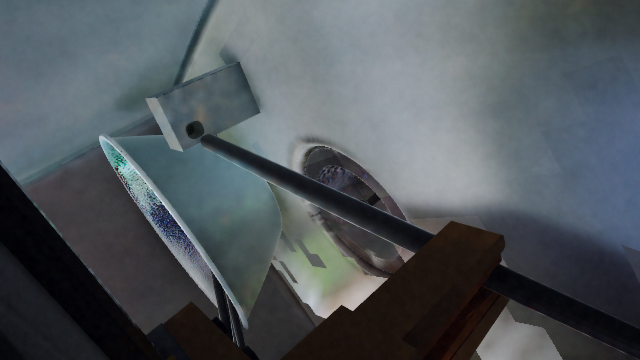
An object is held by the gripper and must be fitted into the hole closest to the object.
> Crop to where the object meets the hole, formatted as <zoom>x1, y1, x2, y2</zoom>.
<zoom>160, 90, 260, 190</zoom>
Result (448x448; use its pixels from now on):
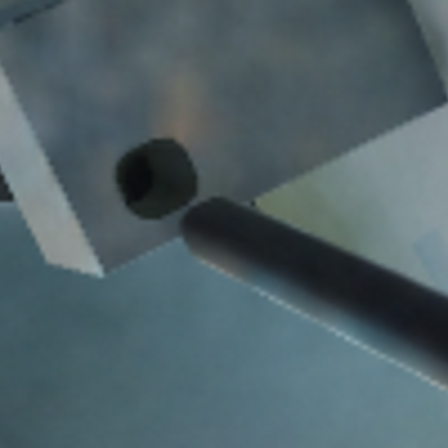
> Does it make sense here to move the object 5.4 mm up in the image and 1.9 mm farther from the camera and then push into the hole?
Not yet. Swing the object's tail end 6° up in the image, pivoting on its leading end. Then make that move, and guide it straight in.
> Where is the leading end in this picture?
(209, 226)
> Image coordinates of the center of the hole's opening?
(157, 178)
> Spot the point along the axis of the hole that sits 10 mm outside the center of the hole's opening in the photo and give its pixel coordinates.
(181, 181)
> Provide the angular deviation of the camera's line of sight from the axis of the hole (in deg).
19
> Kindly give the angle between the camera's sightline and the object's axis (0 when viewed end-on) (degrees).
22
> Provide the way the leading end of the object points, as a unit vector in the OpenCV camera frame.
[-0.56, -0.24, 0.79]
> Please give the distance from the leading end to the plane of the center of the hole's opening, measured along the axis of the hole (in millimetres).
27.9
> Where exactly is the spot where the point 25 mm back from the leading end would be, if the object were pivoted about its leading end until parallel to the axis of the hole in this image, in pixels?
(284, 238)
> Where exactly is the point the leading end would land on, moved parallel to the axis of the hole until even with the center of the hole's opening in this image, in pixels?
(139, 215)
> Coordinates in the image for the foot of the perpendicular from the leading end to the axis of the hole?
(229, 187)
